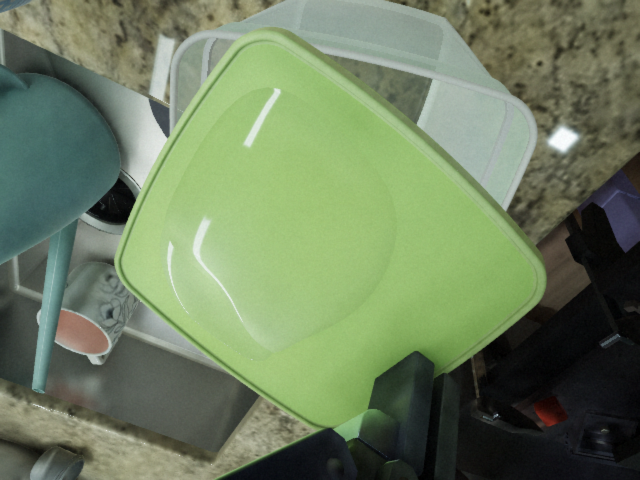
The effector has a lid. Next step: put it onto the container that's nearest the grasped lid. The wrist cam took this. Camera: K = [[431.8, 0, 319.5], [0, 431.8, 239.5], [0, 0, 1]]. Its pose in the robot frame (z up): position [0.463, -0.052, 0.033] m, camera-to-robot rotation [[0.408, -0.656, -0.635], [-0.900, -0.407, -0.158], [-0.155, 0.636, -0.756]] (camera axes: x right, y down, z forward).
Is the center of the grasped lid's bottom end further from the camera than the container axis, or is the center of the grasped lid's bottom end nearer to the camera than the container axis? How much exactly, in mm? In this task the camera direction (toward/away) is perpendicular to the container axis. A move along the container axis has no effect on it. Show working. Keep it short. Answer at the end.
Leading end at (304, 267), container at (326, 219)
Gap along the axis ≈ 16.0 mm
Pushed straight on, it lands at (313, 235)
Its miss has a component of 19.4 px further from the camera
Scale that way ≈ 2.29 px/mm
Offset = 19.4 / 2.29 = 8.5 mm
=> 8.5 mm further
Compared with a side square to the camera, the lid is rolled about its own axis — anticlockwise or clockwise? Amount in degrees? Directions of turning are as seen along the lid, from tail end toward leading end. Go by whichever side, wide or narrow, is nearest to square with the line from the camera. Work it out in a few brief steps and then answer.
Across its leading end, its midline runs from (164, 154) to (433, 371)
Square to the camera, that would run from (153, 182) to (456, 353)
So it's rolled about 12° clockwise
=> 12 deg clockwise
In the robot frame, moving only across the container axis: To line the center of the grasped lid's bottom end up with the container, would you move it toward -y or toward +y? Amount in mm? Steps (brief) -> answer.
Move to the right ≈ 3.1 mm, along [0.23, -0.97, 0.00]
Move further from the camera ≈ -8.5 mm, along [-0.97, -0.23, 0.00]
y: 3.1 × -0.97 + -8.5 × -0.23 = -1.1 mm
=> 1.1 mm -y
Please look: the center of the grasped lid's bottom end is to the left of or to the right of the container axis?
Left
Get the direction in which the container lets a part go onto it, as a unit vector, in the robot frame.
[0.00, 0.00, -1.00]
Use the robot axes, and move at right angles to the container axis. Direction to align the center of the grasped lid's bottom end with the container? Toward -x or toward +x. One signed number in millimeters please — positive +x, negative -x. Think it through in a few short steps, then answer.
Move to the right ≈ 3.1 mm, along [0.23, -0.97, 0.00]
Move further from the camera ≈ -8.5 mm, along [-0.97, -0.23, 0.00]
x: 3.1 × 0.23 + -8.5 × -0.97 = 9.0 mm
=> 9.0
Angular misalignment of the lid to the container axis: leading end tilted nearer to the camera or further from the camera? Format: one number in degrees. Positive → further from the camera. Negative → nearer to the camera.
10
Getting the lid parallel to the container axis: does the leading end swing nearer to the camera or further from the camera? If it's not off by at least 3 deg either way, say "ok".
Nearer
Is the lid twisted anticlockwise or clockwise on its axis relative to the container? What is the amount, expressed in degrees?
25 deg clockwise
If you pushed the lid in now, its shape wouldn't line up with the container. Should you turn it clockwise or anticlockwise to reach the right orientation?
Turn it anticlockwise.
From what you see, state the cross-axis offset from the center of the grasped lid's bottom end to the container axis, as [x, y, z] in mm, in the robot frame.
[8.9, -1.0, 0.0]
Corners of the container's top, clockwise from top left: (156, 8), (572, 100), (431, 348), (179, 290)
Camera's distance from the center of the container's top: 14.3 cm
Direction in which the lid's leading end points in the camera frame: [0.26, -0.46, 0.85]
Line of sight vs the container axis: 38 deg
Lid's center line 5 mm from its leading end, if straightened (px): (302, 278)
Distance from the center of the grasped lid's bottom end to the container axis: 9.0 mm
